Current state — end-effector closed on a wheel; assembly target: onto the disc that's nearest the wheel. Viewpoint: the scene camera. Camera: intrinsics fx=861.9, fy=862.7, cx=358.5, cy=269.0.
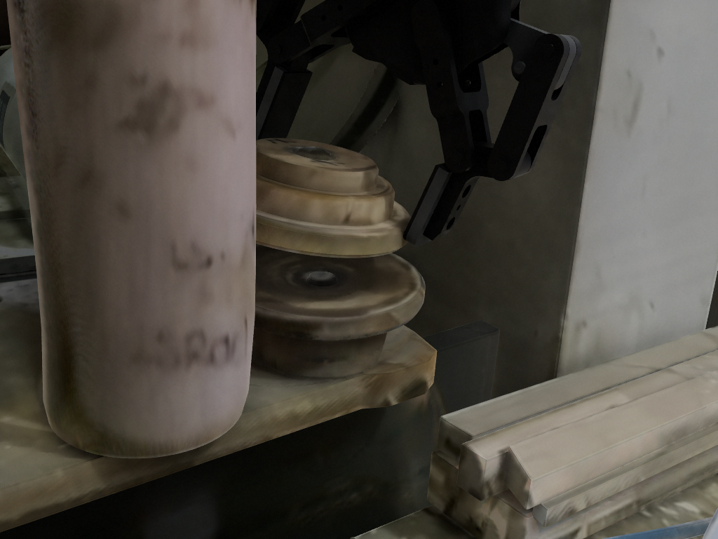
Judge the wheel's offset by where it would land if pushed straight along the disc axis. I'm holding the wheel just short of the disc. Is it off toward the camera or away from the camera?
It's off away from the camera.
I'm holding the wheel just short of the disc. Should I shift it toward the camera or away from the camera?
I should shift it toward the camera.
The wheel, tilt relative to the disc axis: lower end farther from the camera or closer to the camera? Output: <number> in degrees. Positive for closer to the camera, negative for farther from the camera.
3
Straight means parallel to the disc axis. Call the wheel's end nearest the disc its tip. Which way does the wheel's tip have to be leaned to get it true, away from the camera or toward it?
Away
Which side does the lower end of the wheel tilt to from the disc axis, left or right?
Left
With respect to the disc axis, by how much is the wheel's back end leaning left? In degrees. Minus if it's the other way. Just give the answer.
-6
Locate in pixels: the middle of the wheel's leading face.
[304, 222]
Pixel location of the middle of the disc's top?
[322, 274]
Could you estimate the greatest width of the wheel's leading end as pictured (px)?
210
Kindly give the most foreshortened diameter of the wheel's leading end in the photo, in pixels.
59
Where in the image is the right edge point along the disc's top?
[424, 278]
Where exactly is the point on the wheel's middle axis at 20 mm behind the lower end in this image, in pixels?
[311, 179]
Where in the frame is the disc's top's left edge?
[219, 269]
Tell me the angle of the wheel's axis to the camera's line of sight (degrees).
74
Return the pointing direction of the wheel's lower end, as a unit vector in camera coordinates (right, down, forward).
[-0.17, 0.93, 0.32]
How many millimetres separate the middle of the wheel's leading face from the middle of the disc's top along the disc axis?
22 mm
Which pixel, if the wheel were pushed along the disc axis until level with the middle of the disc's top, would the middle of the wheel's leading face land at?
[302, 267]
